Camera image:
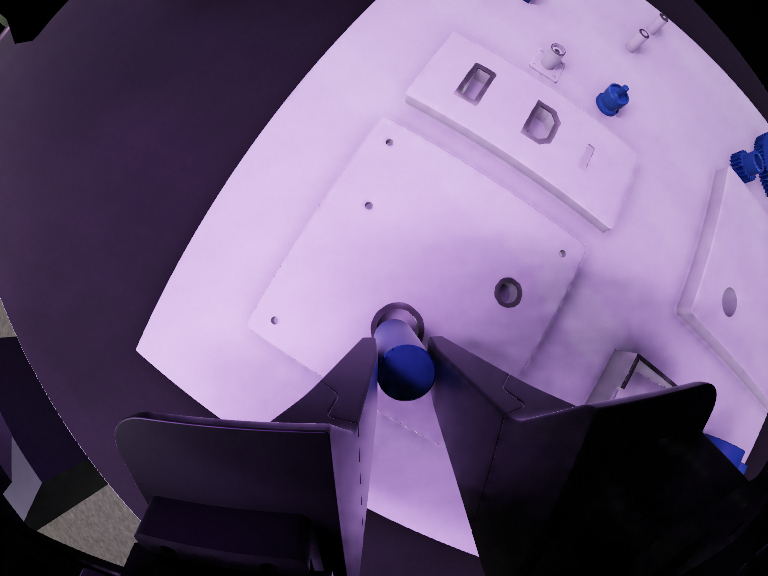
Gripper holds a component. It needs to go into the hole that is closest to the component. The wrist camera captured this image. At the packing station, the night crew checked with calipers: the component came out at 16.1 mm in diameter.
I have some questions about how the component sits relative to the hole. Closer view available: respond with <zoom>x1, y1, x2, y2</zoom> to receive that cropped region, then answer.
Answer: <zoom>350, 300, 450, 400</zoom>
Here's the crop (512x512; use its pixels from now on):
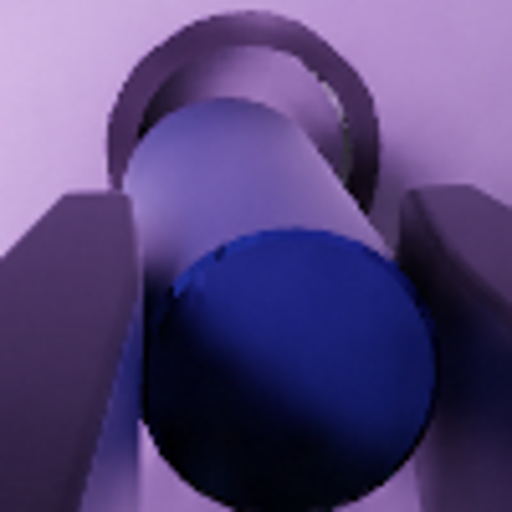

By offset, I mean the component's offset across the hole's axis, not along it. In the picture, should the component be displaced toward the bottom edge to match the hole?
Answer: No

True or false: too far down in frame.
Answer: True

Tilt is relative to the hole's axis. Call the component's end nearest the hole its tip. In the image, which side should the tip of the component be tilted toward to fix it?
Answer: Right

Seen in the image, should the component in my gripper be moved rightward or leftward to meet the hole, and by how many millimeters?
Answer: Rightward, 1.6 mm

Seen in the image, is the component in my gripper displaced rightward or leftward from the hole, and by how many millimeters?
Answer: Leftward, 1.6 mm

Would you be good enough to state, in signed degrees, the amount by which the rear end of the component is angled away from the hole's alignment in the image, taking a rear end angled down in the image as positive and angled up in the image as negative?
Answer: +5°

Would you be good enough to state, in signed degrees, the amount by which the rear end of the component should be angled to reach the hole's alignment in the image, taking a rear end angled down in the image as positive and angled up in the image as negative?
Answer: -5°

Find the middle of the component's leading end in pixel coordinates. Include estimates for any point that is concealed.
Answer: (225, 198)

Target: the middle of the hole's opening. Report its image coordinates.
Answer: (244, 154)

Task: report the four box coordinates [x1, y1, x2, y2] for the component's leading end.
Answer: [122, 97, 327, 298]

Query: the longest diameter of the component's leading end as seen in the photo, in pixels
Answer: 207 px

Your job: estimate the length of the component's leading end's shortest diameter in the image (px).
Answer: 201 px

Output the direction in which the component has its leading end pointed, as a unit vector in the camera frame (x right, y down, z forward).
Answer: [-0.05, -0.05, 1.00]

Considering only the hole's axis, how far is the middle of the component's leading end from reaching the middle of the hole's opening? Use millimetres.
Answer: Can't tell exactly from nearly end-on: probably 0 to 11 mm. A look from the side would help.

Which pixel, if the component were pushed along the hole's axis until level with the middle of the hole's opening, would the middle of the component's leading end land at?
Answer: (223, 195)

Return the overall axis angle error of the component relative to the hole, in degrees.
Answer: 6°
